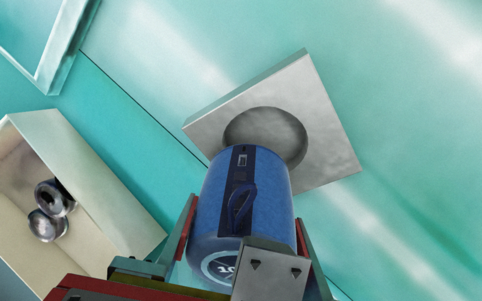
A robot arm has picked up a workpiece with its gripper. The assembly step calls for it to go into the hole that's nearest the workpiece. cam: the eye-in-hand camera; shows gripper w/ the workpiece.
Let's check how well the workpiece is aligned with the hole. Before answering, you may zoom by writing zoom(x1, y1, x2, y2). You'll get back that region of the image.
zoom(150, 50, 380, 280)
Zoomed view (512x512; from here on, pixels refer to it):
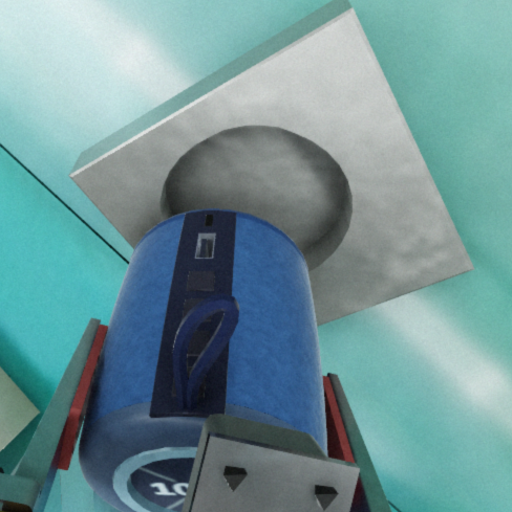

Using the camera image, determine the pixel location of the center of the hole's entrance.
(254, 213)

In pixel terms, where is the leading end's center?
(218, 277)

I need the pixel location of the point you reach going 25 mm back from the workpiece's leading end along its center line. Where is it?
(214, 323)

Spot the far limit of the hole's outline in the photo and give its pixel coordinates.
(250, 285)

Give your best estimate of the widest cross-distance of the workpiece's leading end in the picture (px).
177

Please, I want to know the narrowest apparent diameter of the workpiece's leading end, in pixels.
126

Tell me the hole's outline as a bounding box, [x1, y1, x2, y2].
[160, 125, 352, 285]

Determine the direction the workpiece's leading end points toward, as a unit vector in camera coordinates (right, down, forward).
[0.08, -0.63, 0.77]

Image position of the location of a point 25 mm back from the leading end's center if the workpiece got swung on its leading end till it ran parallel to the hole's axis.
(214, 320)

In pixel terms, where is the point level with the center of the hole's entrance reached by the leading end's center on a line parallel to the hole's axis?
(219, 264)

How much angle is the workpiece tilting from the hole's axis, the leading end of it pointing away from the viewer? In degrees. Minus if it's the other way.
-3

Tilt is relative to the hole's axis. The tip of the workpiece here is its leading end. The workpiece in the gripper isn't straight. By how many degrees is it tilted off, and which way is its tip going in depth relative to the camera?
3°, tip toward the camera

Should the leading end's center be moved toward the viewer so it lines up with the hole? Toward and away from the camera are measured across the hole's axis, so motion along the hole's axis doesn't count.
Yes

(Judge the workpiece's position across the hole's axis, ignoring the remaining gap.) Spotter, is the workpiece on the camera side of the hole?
No

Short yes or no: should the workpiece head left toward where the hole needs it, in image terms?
No

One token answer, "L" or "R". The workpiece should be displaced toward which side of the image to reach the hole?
R
